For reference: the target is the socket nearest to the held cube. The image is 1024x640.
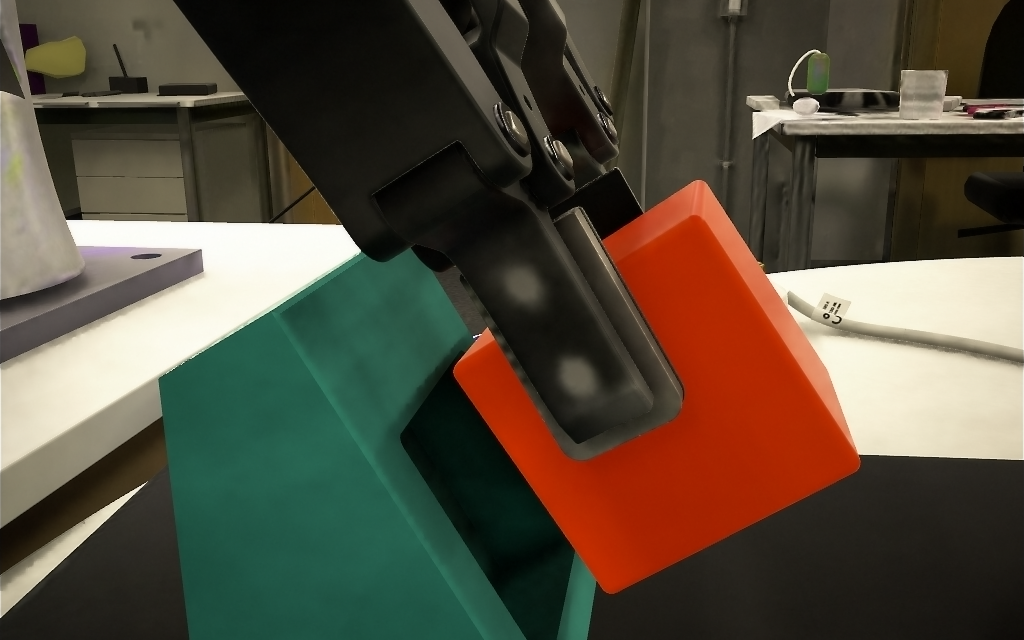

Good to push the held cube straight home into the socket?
No. Tilt the held cube's back end 3 degrees toward the bottom of the picture and 2 degrees further from the camera, pivoting on its leading end. Shift the held cube 6.0 mm toward the bottom of the picture and 3.2 mm nearer to the camera. Then slide it straight in.
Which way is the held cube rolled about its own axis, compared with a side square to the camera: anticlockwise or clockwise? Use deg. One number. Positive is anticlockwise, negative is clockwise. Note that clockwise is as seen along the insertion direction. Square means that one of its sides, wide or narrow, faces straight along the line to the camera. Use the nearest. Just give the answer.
14
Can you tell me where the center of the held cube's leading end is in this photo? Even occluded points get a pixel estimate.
(550, 435)
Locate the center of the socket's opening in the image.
(501, 494)
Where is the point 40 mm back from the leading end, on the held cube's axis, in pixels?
(726, 332)
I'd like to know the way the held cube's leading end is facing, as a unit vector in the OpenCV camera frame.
[-0.80, 0.51, 0.31]
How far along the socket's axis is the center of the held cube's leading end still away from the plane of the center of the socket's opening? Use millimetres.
13.6 mm
